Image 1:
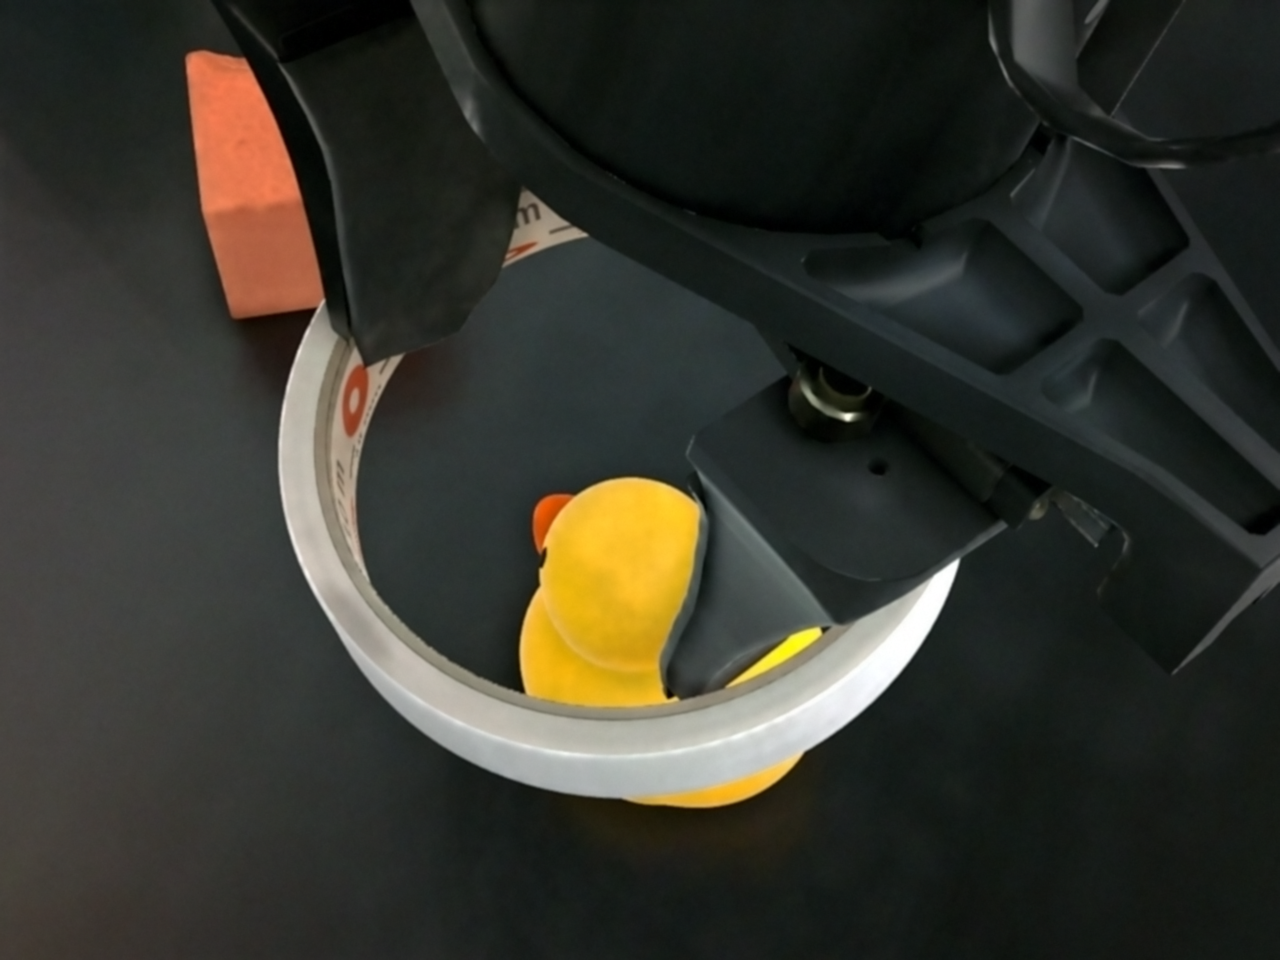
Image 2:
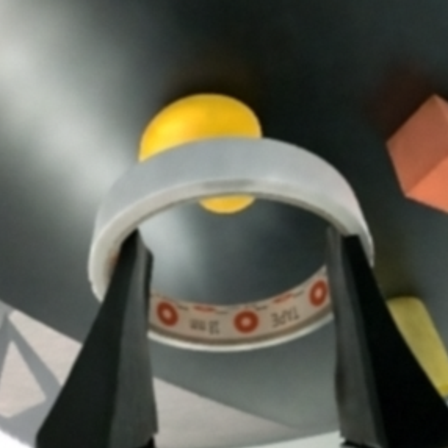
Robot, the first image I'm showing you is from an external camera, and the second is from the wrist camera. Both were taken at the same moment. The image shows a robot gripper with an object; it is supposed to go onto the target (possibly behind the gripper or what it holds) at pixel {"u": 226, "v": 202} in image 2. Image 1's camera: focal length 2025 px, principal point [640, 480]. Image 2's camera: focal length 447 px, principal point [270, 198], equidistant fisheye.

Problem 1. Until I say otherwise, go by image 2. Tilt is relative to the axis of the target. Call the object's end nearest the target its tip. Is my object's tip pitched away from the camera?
Yes.
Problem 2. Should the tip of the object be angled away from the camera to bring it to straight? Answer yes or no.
no
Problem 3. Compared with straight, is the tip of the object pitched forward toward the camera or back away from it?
The tip is pitched back away from the camera.
